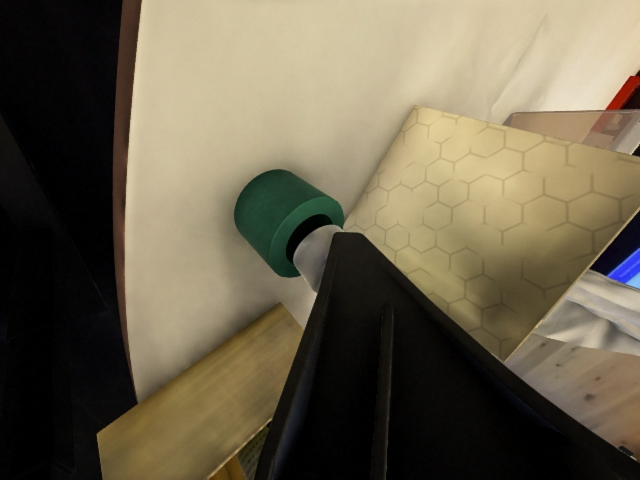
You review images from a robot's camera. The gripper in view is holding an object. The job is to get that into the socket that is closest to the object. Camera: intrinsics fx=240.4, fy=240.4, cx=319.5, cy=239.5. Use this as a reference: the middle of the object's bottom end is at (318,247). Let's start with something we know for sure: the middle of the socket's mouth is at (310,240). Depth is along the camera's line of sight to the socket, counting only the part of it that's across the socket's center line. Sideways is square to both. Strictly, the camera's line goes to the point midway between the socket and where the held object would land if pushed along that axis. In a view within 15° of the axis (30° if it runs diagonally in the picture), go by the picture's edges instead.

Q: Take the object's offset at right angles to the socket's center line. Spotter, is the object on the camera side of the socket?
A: No
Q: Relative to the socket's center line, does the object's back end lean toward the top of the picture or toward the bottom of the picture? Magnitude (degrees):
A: Down, 8 degrees
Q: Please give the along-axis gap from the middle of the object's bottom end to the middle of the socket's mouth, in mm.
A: 5 mm
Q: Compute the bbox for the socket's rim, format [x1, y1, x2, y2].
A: [285, 214, 332, 265]
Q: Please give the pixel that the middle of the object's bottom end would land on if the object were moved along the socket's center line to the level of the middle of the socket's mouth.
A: (312,242)
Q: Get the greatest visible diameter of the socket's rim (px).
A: 60 px
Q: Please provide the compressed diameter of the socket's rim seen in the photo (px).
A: 35 px
